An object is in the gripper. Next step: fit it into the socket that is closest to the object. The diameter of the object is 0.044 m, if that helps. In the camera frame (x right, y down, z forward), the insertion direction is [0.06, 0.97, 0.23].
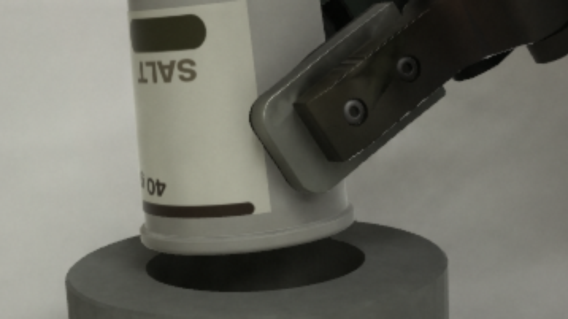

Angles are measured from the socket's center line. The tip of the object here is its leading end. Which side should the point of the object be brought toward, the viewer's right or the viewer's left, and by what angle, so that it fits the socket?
The viewer's left, 3°

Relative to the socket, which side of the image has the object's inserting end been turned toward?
Right

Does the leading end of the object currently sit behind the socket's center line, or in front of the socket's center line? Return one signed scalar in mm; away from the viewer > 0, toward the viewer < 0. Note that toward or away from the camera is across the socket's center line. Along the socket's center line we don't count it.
0.1

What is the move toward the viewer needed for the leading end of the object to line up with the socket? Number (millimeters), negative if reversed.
0.1

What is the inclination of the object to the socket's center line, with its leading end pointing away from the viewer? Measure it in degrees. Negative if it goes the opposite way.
-3

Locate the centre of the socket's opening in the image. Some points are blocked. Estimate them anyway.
(254, 260)

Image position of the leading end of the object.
(247, 232)

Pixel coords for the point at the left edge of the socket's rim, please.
(145, 266)

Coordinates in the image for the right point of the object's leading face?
(355, 221)

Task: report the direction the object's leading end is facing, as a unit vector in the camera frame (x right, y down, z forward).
[0.11, 0.98, 0.18]

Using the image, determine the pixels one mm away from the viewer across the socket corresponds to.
1.3

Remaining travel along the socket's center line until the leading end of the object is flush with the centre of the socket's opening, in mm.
6.2 mm

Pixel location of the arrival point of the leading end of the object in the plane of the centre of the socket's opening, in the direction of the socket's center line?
(249, 261)

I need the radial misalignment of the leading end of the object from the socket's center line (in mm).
1.1 mm
